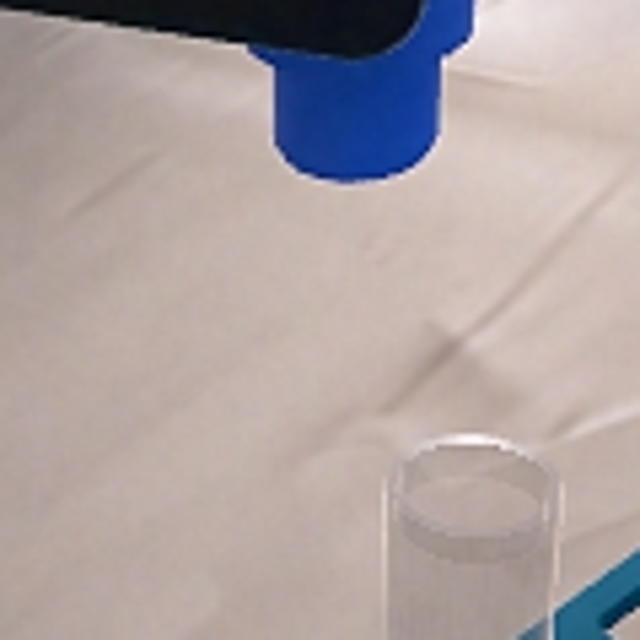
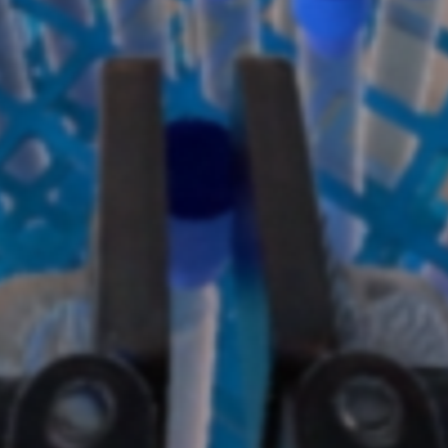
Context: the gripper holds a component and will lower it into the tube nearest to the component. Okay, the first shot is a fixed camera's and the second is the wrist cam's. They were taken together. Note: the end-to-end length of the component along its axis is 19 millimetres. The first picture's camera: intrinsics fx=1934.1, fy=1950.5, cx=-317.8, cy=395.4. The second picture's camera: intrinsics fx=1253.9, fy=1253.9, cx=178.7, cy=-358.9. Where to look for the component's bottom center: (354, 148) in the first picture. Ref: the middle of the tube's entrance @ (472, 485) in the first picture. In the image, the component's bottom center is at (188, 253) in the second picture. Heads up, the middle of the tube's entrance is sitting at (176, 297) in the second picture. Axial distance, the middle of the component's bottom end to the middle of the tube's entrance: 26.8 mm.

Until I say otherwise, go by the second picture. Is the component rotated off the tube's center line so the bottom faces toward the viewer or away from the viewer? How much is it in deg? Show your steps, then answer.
Bottom at (188, 253)
10 mm back along its center line: (191, 209)
If it were straight, that would be at (191, 209)
The difference has a component of 0.5 px away from the viewer
At about 7.97 px/mm, that's 0.5 / 7.97 = 0.1 mm
Its upper end leans asin(0.1 / 10) = 1° that way, so its bottom points toward the viewer
So: toward, 1 degree

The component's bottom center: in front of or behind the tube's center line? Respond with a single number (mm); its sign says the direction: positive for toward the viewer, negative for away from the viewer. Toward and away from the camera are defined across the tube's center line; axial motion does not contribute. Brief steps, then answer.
The second picture: bottom at (188, 253), tube at (176, 297)
The first picture: bottom at (354, 148), tube at (472, 485)
Let g be the gap along the axis, d the offset away from the second picture's camera, and s the offset to the right in the second picture
s ≈ 1.4 mm
In the second picture it looks 4.9 mm out along the axis: 0.45 g + 0.89 d - 0.01 s = 4.9
In the first picture it looks 21.0 mm out along the axis: 0.8 g - 0.05 d - 0.6 s = 21.0
Solving: g = 26.8 mm, d = -8.0 mm
So: +8.0
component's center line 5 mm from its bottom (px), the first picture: (355, 77)
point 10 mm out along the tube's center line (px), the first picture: (478, 366)
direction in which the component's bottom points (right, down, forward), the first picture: [0.18, 0.82, 0.55]
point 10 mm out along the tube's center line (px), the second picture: (177, 260)
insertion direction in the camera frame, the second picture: [-0.02, 0.81, 0.59]
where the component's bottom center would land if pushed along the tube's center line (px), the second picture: (183, 355)
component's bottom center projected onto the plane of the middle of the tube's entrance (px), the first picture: (353, 484)
